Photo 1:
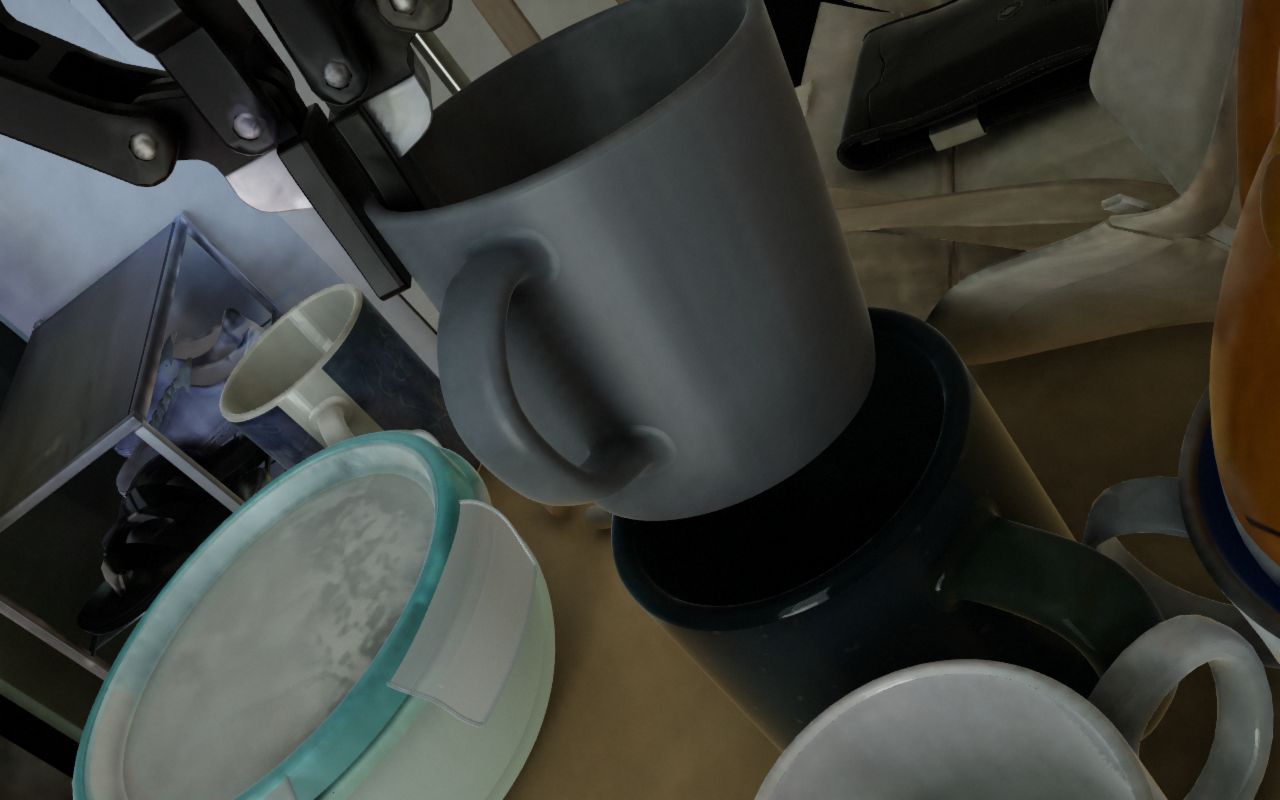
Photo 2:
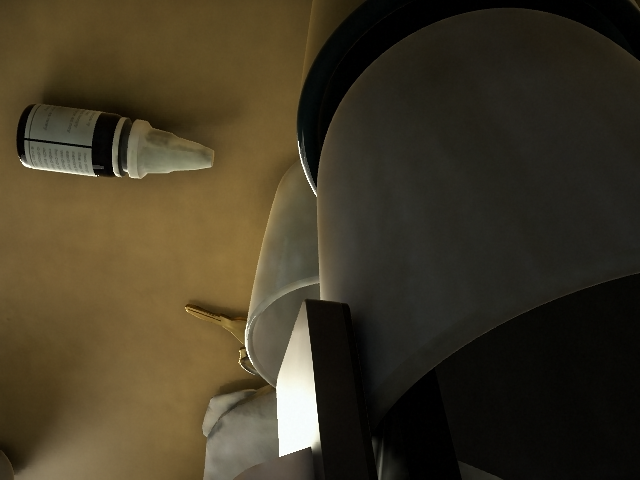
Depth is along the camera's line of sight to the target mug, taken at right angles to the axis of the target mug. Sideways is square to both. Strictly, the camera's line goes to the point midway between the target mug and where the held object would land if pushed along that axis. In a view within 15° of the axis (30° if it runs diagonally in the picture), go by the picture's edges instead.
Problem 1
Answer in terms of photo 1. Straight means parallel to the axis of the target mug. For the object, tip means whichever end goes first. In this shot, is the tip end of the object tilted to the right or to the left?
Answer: It's tilted to the left.
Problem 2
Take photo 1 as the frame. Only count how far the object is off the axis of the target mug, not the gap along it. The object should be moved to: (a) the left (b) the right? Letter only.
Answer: b
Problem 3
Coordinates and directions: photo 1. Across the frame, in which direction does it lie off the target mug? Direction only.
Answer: left
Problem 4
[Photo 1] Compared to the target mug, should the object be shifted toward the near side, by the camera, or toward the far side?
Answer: Toward the near side, 5 mm.
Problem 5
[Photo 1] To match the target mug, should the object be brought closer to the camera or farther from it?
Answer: Closer
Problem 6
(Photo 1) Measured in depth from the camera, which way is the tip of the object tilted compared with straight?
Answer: Toward the camera
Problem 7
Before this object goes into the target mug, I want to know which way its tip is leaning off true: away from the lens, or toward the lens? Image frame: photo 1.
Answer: Toward the lens
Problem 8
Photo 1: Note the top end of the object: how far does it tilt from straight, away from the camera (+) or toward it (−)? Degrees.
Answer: 3°
